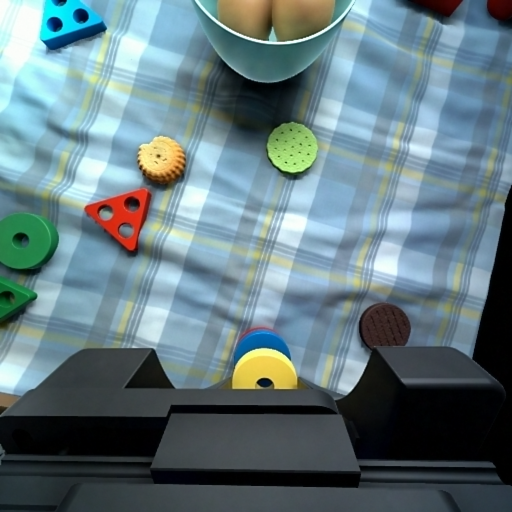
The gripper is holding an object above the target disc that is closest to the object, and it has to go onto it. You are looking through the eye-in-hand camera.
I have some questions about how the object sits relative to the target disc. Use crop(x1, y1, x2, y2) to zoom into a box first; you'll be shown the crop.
crop(170, 280, 320, 430)
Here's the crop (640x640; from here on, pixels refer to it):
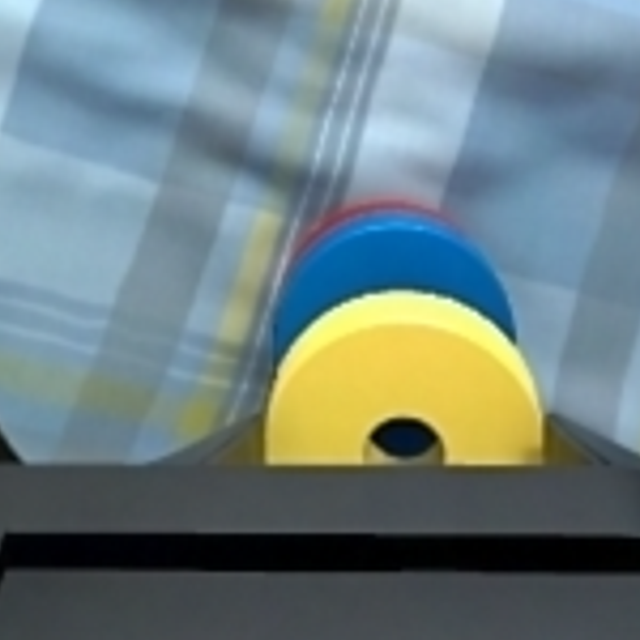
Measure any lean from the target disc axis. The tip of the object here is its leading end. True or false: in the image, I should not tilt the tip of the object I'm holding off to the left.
False
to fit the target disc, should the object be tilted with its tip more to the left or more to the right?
left
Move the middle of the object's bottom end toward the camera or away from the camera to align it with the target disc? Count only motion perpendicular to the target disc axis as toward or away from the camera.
toward
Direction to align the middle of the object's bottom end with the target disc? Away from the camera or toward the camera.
toward
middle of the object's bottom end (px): [403, 421]
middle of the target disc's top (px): [395, 348]
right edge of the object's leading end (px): [539, 403]
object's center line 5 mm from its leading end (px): [404, 441]
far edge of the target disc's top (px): [415, 471]
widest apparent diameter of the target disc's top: 251 px
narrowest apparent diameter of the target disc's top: 240 px
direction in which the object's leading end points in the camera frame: [0.03, -0.08, 1.00]
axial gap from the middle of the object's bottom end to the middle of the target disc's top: 16.2 mm
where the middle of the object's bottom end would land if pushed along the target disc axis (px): [395, 372]
